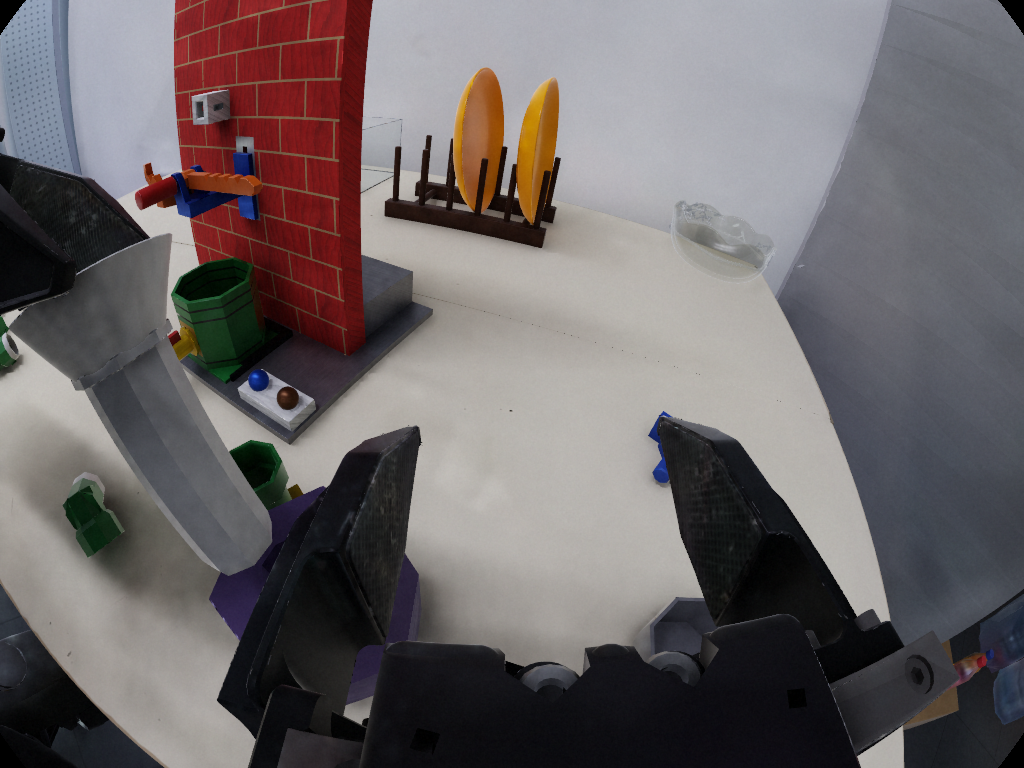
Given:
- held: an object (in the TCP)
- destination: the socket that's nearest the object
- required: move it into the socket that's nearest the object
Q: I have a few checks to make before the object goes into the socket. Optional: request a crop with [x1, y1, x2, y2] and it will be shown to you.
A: [0, 218, 550, 768]
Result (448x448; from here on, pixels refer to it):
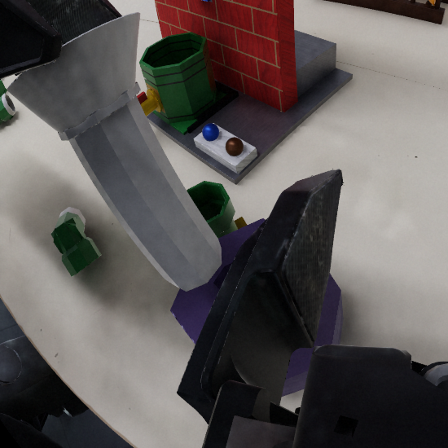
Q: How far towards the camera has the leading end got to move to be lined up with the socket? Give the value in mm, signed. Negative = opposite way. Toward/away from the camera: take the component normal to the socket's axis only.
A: -11.6
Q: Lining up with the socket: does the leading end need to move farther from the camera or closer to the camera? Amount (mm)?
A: 11.6 mm farther
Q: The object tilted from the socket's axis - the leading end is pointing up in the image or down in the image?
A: Down
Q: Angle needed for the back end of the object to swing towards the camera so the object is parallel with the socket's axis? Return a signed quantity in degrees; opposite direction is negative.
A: 4
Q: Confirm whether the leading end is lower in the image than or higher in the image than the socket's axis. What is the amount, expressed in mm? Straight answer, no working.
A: 7.5 mm lower
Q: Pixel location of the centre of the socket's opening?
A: (236, 281)
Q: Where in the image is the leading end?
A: (197, 266)
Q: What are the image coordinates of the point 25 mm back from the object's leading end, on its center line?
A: (155, 210)
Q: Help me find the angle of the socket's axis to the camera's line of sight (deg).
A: 48
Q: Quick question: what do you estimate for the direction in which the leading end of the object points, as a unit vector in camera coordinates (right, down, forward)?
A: [0.20, 0.85, 0.49]
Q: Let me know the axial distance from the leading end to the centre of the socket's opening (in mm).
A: 27.8
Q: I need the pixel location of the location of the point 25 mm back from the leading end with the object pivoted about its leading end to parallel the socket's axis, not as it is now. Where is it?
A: (154, 215)
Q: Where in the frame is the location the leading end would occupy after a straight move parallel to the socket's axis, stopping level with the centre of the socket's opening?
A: (238, 308)
